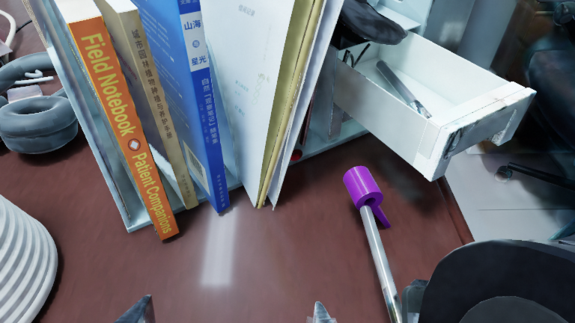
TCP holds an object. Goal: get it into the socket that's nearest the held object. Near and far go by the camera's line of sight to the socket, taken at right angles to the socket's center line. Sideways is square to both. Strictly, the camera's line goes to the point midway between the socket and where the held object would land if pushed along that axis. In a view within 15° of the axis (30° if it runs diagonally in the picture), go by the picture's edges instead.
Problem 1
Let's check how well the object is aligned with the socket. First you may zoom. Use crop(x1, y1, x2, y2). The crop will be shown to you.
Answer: crop(310, 150, 410, 250)
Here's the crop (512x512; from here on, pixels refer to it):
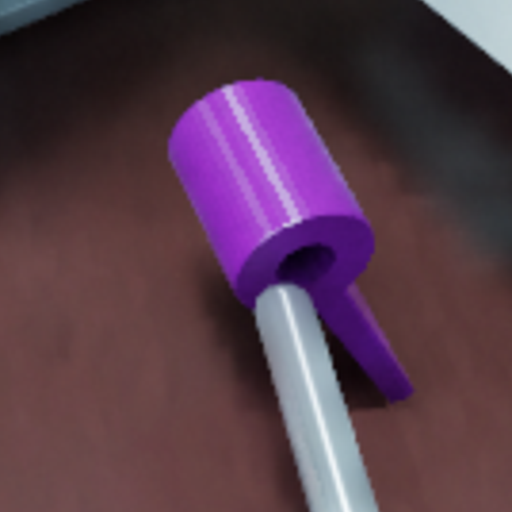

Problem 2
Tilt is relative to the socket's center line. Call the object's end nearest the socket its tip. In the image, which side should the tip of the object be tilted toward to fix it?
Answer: Left

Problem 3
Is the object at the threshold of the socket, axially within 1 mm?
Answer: No

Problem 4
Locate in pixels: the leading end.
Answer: [280, 297]

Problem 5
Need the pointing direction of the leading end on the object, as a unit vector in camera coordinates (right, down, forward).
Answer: [-0.05, -0.60, 0.80]

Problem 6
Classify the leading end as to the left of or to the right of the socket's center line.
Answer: Left

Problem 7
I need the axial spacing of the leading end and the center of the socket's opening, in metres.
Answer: 0.0044

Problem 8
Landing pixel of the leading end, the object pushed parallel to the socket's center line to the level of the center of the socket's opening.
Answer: [270, 278]

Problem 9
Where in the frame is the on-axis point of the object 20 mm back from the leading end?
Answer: [305, 382]

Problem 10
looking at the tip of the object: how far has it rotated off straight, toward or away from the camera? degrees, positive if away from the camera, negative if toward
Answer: +11°

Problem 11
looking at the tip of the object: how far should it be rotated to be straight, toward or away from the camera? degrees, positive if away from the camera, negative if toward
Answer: -11°

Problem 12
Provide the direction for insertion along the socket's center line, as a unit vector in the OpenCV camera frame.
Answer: [-0.25, -0.67, 0.70]

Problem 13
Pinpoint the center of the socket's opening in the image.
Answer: [305, 265]
